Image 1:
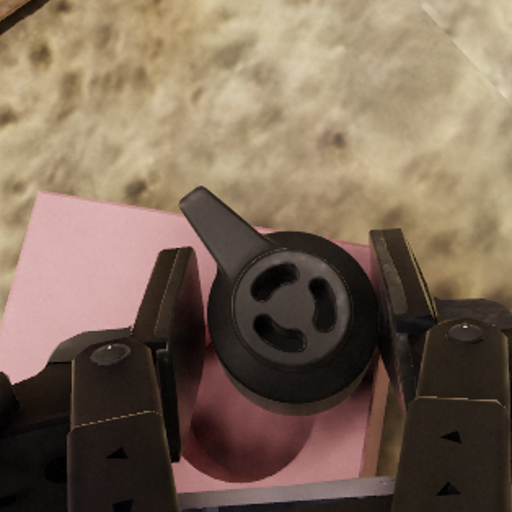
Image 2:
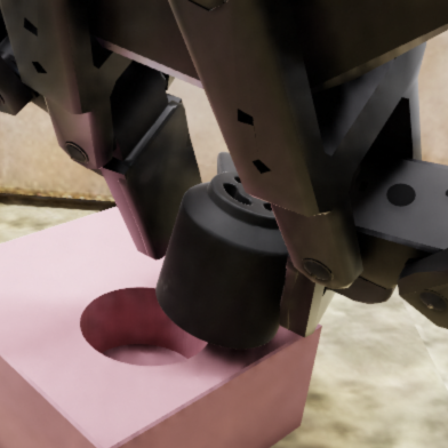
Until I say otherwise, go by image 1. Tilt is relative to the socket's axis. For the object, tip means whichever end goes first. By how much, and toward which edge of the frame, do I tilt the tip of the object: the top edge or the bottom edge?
5° toward the top edge

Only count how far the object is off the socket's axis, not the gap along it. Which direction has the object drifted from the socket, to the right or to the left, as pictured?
It has drifted to the right.

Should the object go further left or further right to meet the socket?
left

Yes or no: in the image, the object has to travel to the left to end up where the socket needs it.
Yes

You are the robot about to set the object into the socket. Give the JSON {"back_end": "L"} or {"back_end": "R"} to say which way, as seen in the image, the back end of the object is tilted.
{"back_end": "R"}

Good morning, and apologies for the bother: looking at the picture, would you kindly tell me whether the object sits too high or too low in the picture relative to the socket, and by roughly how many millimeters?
Too high, by 11.5 mm

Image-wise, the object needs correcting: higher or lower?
Lower

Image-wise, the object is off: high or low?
High
